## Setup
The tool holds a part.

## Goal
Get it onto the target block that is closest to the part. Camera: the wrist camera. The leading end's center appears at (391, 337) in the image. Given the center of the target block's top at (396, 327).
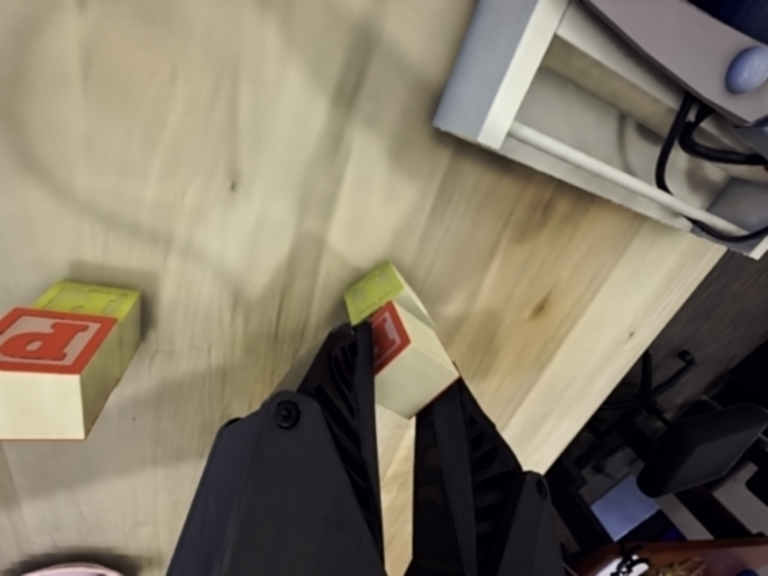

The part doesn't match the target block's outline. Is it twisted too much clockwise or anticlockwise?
anticlockwise
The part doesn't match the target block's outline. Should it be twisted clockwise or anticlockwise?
clockwise
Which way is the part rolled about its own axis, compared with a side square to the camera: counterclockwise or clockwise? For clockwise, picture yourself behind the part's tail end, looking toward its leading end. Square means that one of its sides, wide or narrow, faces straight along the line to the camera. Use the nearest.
counterclockwise
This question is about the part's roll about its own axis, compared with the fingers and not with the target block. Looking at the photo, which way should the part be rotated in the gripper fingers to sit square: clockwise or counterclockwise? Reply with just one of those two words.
counterclockwise
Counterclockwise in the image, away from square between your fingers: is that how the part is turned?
No
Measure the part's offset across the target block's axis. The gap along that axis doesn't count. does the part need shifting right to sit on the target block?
yes
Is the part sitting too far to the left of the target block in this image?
Yes
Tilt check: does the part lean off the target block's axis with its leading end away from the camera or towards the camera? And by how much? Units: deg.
away, 1°
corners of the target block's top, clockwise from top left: (352, 326), (404, 288), (436, 327), (388, 361)
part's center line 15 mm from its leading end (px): (400, 360)
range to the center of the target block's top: 16.1 cm
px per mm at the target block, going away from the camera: 1.6
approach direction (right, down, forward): [-0.24, -0.51, 0.83]
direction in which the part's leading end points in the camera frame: [-0.22, -0.49, 0.84]
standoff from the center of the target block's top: 6.0 mm
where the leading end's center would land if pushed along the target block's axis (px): (388, 329)
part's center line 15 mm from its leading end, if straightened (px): (400, 360)
